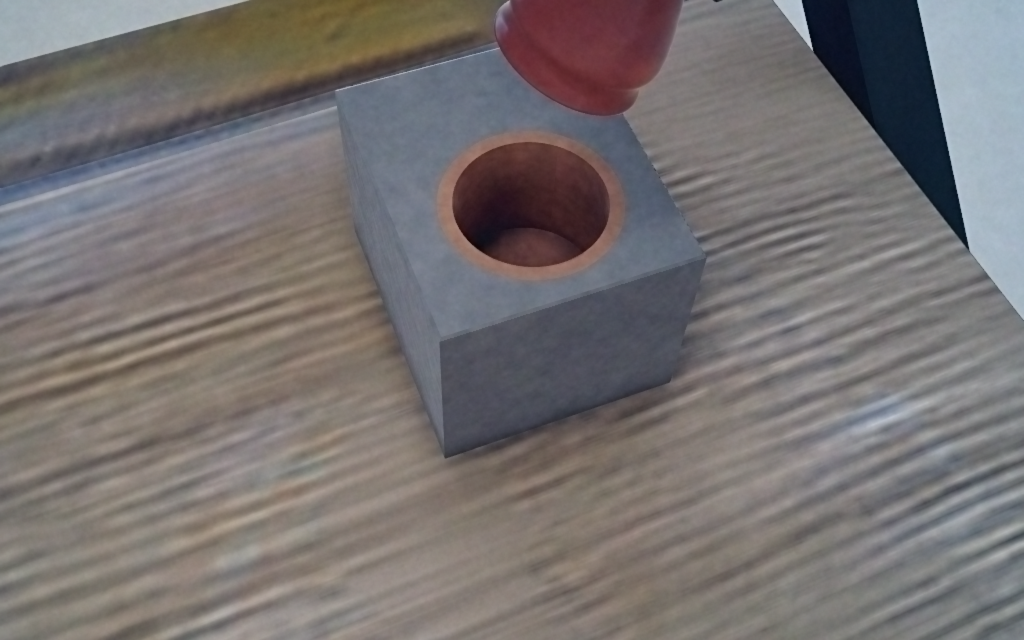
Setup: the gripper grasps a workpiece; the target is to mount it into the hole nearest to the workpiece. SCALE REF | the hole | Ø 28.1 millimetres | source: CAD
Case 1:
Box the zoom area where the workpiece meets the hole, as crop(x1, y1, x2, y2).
crop(370, 0, 860, 490)
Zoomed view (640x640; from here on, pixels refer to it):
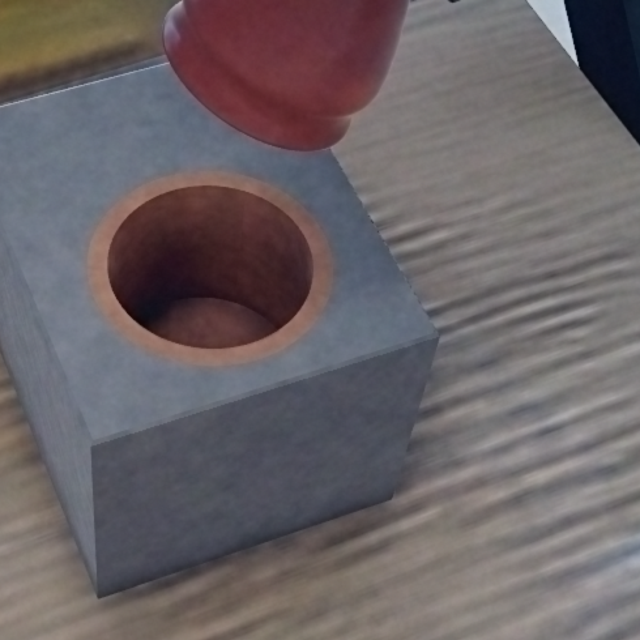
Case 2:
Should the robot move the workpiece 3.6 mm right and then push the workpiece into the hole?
Not yet. That move goes the wrong way. Swing the workpiece's top 24° left and 10° to the near side, pivoting on its bottom. Shift the workpiece 3.6 mm left. Then slide it straight in.
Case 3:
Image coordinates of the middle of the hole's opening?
(210, 264)
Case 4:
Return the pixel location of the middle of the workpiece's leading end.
(254, 78)
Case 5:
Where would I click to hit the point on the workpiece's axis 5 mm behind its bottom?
(275, 46)
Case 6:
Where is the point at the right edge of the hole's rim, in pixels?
(313, 272)
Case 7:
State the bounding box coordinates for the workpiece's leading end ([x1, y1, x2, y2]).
[158, 4, 346, 156]
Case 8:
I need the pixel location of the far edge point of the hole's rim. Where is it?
(217, 185)
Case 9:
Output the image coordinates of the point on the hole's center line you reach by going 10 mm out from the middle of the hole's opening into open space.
(213, 216)
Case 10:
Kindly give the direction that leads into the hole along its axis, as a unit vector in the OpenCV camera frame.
[-0.03, 0.53, 0.84]
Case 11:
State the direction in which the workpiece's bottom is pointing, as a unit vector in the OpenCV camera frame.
[-0.45, 0.58, 0.68]
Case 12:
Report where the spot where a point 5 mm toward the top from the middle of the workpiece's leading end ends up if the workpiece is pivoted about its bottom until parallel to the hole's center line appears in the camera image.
(257, 46)
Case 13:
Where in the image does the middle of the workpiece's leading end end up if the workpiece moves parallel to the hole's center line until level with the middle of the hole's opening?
(236, 269)
